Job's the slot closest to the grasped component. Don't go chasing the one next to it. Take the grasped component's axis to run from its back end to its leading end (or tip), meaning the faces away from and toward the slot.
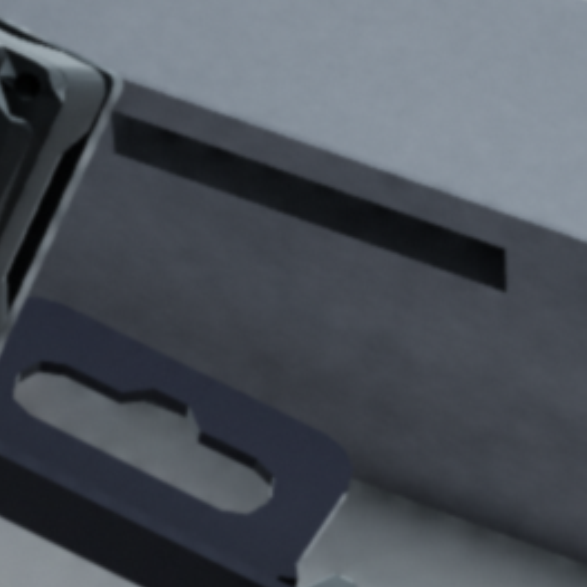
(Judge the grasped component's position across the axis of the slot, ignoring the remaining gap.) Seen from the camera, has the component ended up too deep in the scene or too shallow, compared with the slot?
Too shallow

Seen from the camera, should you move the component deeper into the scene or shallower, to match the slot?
Deeper

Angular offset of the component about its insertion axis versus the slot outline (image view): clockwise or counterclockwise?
clockwise

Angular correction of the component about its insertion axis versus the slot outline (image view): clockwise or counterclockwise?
counterclockwise

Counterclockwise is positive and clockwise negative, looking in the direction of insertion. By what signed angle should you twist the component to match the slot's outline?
+10°

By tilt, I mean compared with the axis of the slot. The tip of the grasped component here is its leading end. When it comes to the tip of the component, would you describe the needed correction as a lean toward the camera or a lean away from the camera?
Toward
